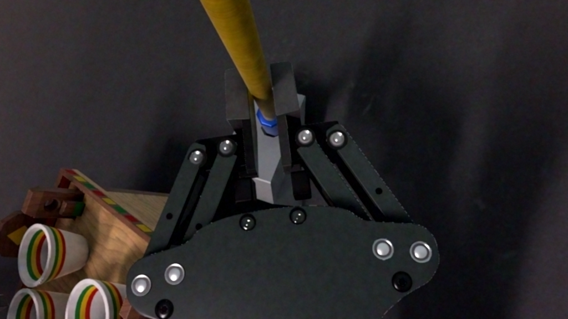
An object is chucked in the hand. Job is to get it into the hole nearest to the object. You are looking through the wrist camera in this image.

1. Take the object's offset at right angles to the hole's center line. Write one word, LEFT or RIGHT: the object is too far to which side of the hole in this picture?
RIGHT
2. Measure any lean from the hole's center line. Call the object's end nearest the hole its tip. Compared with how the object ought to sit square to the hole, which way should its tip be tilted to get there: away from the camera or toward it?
Toward it
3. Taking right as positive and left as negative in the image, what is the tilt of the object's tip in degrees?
2°
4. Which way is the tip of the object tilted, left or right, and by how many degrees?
Right, 2 degrees
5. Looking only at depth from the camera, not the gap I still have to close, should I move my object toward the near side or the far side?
Toward the far side.
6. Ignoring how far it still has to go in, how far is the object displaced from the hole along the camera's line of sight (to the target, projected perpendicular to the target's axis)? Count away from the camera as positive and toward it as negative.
-8.0 mm
